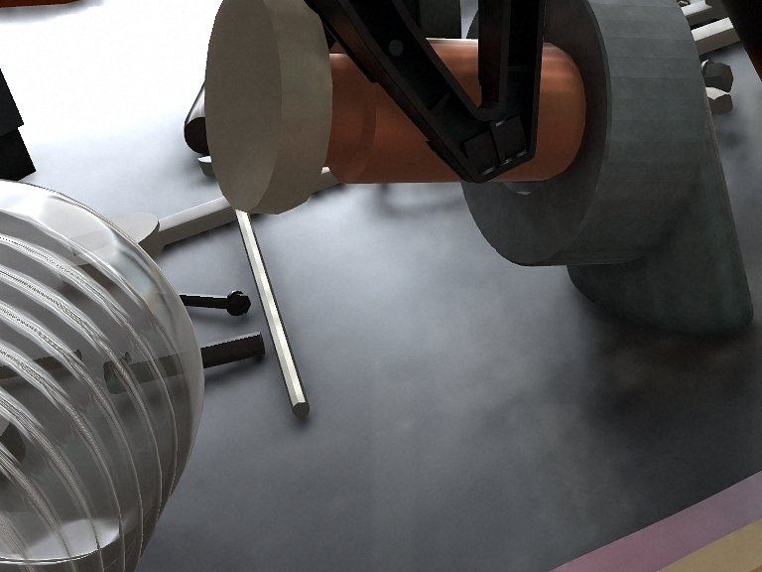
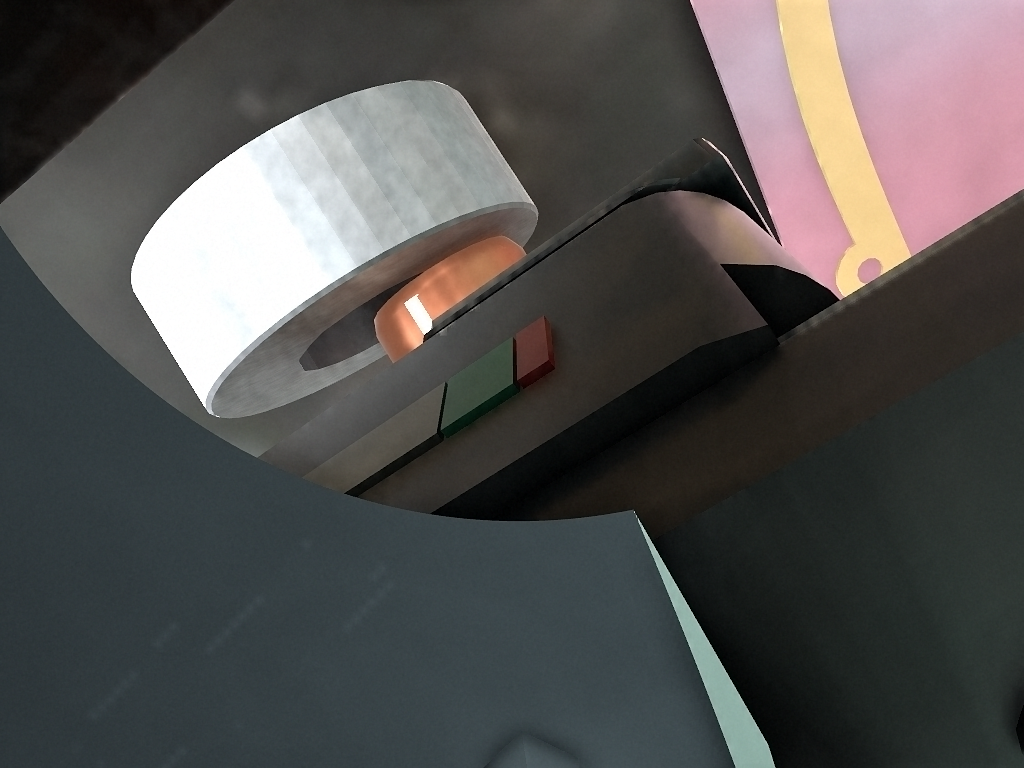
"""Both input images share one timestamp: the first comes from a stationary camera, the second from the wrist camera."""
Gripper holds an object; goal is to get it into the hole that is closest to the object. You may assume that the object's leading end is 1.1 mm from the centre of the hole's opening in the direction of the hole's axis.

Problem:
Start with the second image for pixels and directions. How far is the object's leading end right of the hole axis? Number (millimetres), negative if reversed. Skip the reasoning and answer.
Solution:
10.9
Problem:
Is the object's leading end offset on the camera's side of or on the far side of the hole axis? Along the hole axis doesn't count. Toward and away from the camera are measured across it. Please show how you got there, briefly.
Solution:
The second image: leading end at [442, 281], hole at [382, 318]
The first image: leading end at [551, 111], hole at [523, 115]
Let g be the gap along the axis, d the offset away from the second image's camera, and s the offset to the right in the second image
s ≈ 10.9 mm
In the second image it looks -0.1 mm out along the axis: 0.98 g + 0.21 d - 0.01 s = -0.1
In the first image it looks -0.9 mm across the axis (down is positive): 0.94 d + 0.33 s = -0.9
Solving: g = 1.0 mm, d = -4.8 mm
Answer: camera's side
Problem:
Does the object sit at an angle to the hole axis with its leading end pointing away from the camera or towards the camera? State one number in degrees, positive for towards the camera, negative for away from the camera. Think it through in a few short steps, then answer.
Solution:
If it were straight, the object would be seen about 78° from end-on
It's seen about 78° from end-on
Its tail end leans 78 - 78 = 0°
Answer: 0
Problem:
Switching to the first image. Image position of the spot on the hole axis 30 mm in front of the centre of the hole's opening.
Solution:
[386, 114]
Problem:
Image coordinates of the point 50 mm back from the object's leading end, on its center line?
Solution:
[306, 110]
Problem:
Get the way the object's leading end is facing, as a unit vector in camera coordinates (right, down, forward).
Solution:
[0.91, -0.04, 0.42]
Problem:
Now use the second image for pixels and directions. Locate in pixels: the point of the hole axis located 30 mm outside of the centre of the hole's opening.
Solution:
[485, 479]
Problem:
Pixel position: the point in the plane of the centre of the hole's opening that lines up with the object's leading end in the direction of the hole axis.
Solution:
[438, 275]
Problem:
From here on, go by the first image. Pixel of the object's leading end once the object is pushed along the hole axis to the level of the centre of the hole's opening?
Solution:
[556, 111]
